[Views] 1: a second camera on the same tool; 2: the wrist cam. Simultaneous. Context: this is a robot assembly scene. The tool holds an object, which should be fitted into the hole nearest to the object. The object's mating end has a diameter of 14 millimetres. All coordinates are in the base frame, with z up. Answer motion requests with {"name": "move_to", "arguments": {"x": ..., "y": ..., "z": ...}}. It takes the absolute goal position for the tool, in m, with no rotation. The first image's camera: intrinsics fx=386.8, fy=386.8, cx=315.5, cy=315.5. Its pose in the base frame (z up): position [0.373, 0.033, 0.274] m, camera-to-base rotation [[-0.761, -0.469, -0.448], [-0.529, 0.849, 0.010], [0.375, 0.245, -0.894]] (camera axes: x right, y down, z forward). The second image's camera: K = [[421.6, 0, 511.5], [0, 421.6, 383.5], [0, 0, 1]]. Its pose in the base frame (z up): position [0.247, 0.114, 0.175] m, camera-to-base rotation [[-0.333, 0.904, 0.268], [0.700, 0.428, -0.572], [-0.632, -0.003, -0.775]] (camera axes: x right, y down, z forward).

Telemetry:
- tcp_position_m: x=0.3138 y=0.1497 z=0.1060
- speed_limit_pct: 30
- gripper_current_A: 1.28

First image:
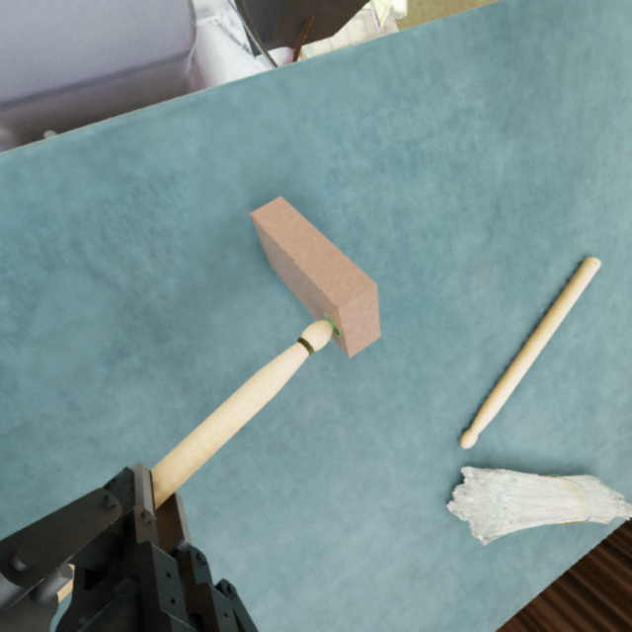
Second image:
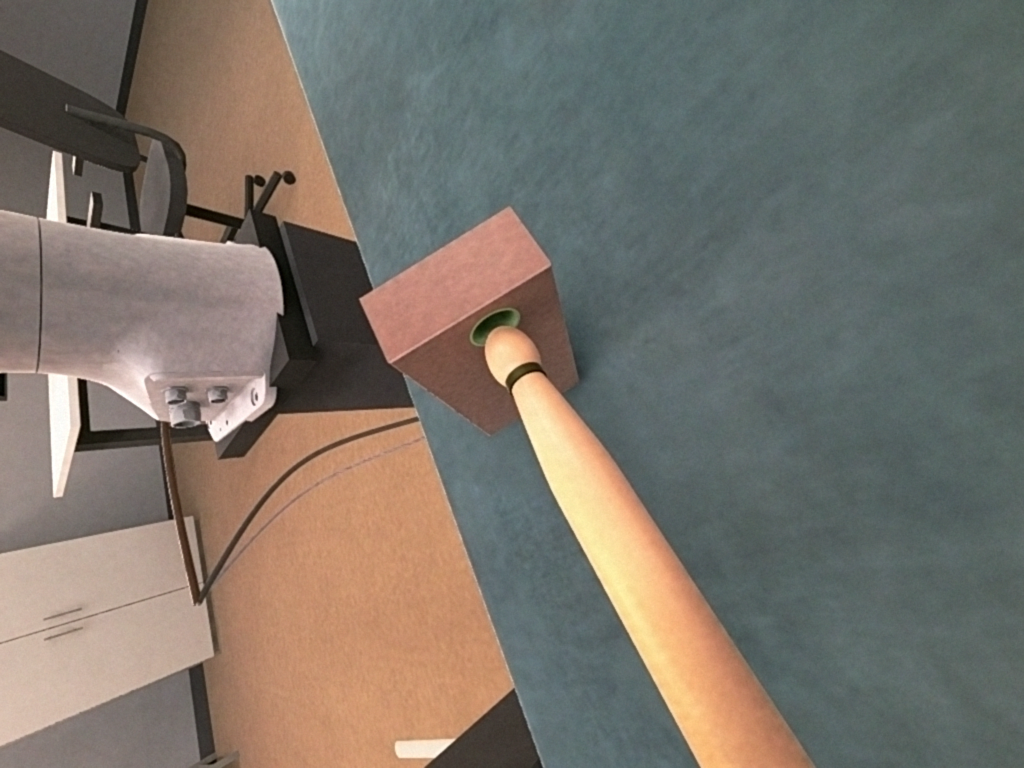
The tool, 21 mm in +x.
{"name": "move_to", "arguments": {"x": 0.3348, "y": 0.1497, "z": 0.1060}}
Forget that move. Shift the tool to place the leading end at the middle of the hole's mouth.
{"name": "move_to", "arguments": {"x": 0.3126, "y": 0.1496, "z": 0.1074}}
